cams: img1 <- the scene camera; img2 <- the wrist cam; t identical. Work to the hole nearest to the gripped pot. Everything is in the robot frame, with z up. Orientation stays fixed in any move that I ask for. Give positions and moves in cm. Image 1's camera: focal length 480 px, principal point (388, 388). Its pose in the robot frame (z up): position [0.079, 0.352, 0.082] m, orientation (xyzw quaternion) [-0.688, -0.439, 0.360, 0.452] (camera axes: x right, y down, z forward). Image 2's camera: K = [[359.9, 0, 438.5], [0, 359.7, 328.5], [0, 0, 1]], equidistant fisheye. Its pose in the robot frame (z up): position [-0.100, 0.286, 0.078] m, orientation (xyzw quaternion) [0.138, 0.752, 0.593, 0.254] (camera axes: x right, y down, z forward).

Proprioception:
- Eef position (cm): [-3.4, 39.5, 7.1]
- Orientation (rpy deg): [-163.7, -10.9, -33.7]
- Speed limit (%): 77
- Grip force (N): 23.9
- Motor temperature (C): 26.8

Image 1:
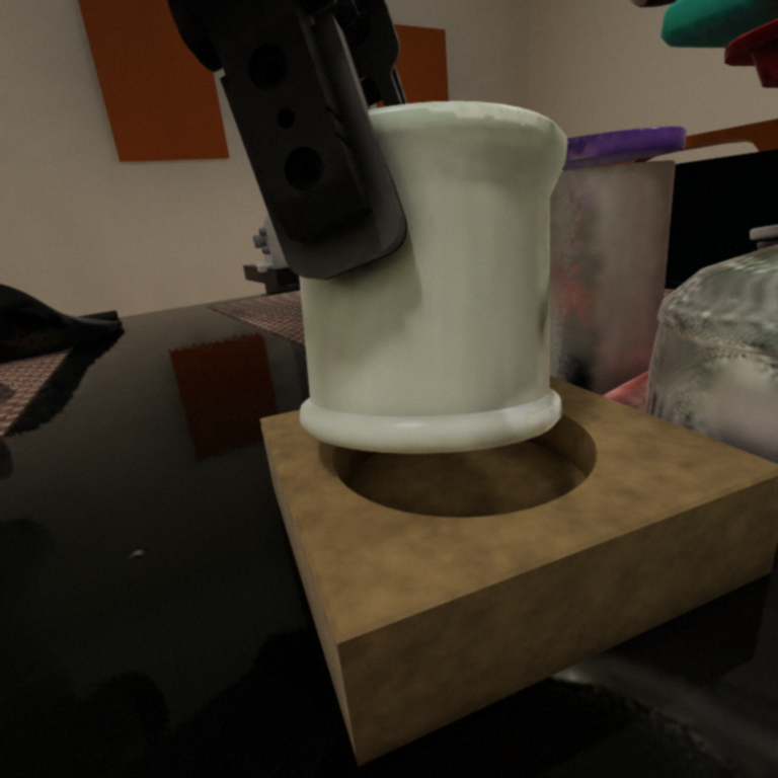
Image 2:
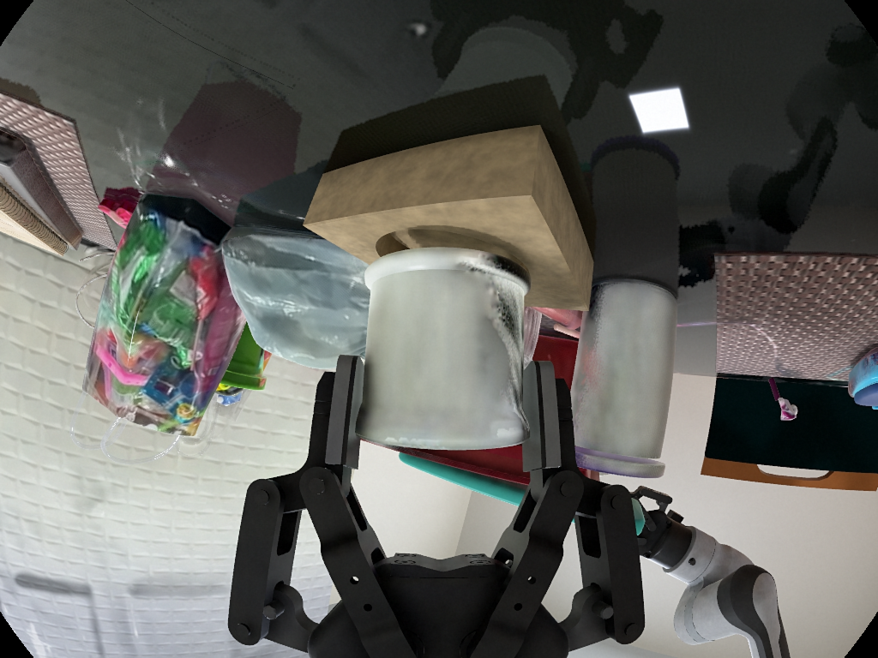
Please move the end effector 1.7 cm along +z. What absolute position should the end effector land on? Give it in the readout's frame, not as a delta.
[-3.4, 39.5, 8.8]
